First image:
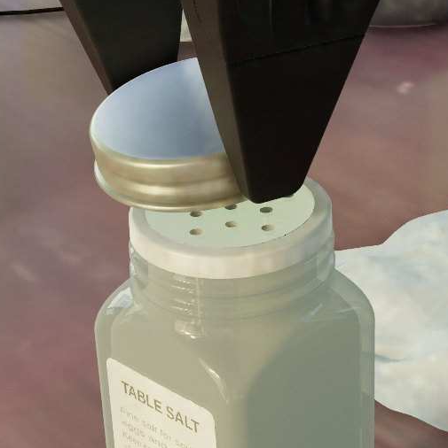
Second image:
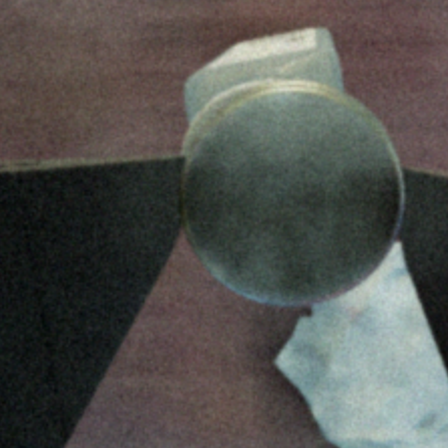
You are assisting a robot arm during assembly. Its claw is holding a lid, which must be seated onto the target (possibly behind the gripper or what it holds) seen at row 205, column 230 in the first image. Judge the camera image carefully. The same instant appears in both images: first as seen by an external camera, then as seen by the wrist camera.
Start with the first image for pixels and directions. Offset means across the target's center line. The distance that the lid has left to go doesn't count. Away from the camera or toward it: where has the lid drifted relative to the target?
Away from it

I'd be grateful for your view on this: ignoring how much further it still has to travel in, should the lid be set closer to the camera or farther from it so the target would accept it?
closer

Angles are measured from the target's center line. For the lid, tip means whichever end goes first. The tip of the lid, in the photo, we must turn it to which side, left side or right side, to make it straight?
left

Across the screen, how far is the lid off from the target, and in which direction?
4 mm to the left

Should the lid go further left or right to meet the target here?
right

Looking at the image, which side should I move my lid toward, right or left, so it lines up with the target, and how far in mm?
Right, 4 mm

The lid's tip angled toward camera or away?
away

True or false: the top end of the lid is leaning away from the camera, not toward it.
False
